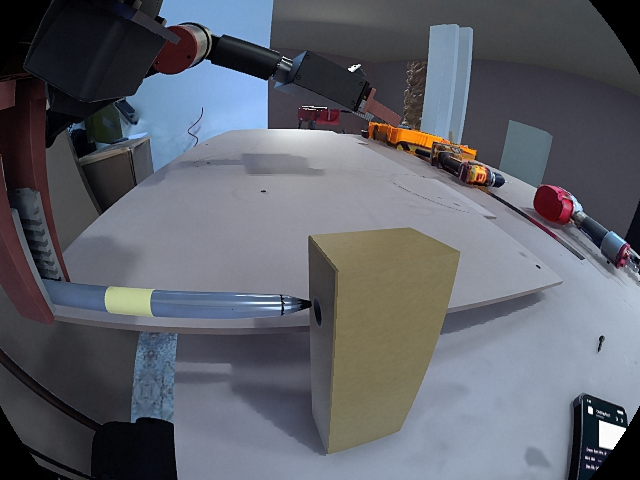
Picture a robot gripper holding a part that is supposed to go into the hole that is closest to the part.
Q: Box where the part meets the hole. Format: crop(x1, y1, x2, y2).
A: crop(230, 240, 350, 360)
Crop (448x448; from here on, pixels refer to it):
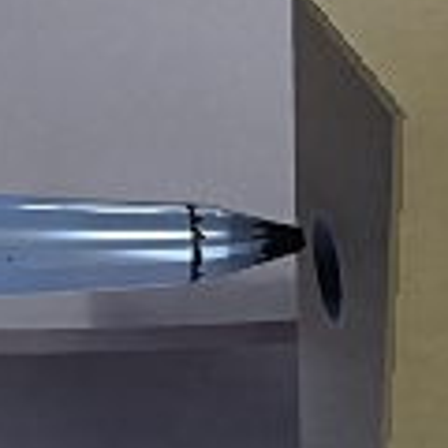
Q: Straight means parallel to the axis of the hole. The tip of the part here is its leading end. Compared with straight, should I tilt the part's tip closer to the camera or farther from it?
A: Closer to the camera.
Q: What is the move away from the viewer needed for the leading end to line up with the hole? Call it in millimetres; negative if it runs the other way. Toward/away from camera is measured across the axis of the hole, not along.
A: -2.5
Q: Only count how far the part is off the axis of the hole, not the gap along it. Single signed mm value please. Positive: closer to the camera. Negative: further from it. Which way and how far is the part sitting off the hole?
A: -2.5
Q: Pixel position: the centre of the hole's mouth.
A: (326, 268)
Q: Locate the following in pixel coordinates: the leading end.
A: (301, 238)
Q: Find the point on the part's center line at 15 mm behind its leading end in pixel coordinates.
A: (132, 244)
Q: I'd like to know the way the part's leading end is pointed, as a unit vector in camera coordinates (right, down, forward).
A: [0.95, 0.03, 0.31]
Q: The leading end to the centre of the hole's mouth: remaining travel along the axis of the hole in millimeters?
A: 1.3 mm
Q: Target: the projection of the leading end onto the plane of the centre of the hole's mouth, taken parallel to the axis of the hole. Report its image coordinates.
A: (315, 236)
